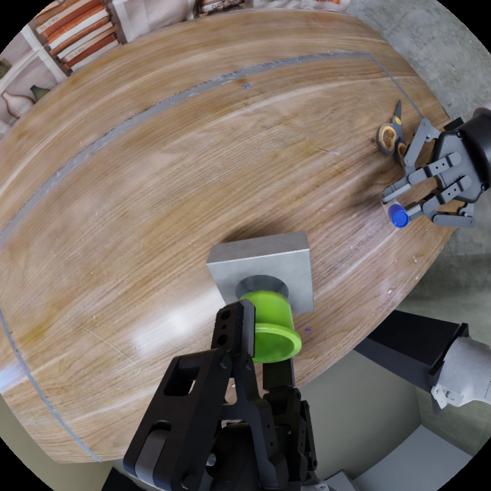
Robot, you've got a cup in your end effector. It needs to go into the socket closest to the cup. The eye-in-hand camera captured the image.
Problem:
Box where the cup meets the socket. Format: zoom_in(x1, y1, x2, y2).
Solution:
zoom_in(190, 240, 330, 380)
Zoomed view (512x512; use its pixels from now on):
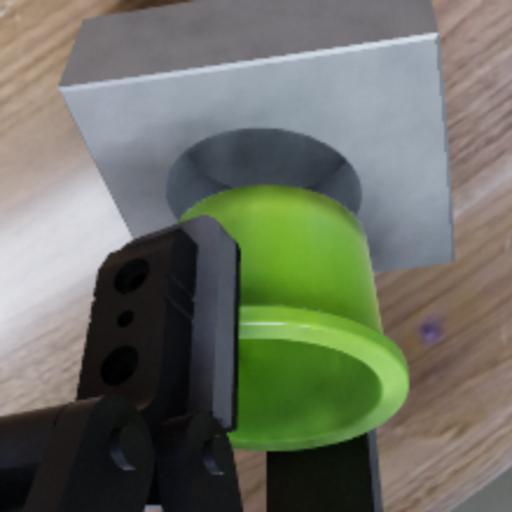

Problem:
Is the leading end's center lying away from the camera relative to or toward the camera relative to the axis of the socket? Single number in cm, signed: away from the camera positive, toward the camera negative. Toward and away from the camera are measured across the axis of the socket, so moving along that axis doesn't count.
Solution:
-0.3

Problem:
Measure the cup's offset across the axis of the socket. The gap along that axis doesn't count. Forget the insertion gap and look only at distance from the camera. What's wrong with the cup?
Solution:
Too close to the camera.

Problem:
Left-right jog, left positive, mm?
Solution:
2 mm

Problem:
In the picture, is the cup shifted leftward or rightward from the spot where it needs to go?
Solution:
It's shifted rightward.

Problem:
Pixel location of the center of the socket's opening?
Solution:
(263, 198)

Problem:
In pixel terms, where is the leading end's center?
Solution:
(269, 247)

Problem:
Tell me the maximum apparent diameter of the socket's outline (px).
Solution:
196

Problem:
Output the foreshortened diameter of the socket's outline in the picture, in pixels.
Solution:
128

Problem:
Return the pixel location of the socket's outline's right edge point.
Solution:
(361, 202)

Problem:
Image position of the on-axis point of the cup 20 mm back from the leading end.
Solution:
(266, 329)

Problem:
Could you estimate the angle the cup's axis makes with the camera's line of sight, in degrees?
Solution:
52

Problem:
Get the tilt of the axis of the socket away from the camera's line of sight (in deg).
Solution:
49

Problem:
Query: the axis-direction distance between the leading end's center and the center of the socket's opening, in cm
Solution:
1.6

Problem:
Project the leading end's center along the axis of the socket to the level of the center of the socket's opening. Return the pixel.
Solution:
(272, 190)

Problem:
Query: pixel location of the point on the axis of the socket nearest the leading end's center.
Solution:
(259, 255)
